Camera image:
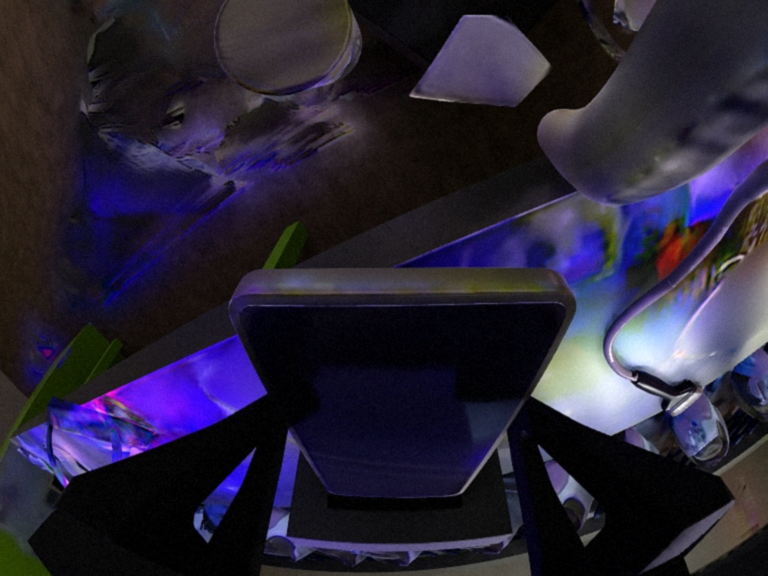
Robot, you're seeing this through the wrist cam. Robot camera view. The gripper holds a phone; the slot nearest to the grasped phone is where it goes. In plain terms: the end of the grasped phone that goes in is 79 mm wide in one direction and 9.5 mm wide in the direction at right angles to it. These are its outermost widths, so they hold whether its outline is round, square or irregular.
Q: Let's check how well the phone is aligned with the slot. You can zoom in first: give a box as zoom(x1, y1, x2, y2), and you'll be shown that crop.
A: zoom(150, 106, 620, 576)
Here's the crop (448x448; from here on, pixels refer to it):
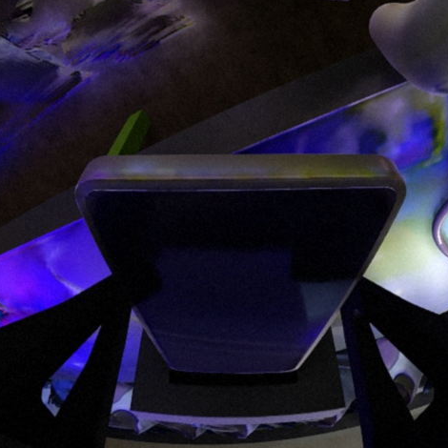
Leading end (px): [233, 366]
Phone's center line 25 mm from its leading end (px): [234, 356]
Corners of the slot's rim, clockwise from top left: [169, 368], [296, 367], [298, 382], [168, 383]
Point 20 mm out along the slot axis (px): [234, 368]
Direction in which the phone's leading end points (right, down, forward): [0.01, 0.76, 0.65]
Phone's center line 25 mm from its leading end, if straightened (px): [234, 352]
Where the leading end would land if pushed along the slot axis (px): [233, 367]

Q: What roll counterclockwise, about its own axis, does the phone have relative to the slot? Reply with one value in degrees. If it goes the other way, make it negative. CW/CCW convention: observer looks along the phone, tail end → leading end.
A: -1

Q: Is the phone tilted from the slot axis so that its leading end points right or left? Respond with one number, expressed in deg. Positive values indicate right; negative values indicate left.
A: 0

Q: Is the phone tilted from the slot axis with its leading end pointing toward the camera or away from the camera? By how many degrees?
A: Away, 5 degrees

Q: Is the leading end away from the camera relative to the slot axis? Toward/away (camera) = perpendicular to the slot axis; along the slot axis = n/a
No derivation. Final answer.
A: Yes

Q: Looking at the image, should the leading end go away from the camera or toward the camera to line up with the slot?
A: Toward
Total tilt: 5 degrees
